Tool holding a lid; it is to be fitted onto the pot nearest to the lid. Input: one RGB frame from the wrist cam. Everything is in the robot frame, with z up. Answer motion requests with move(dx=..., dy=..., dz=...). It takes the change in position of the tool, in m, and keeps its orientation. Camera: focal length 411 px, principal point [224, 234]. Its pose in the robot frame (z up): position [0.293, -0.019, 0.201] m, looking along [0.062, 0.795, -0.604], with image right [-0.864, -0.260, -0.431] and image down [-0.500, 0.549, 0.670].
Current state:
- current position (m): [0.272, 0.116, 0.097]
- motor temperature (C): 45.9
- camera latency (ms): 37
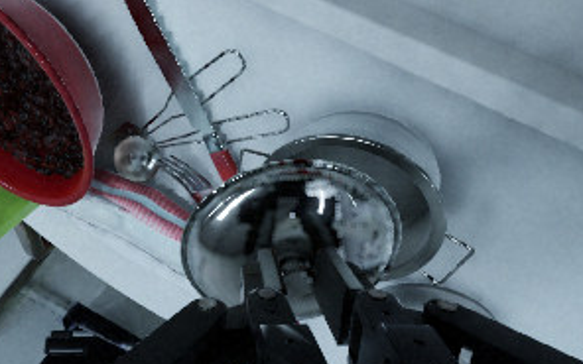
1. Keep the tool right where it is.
move(dx=0.000, dy=0.000, dz=0.000)
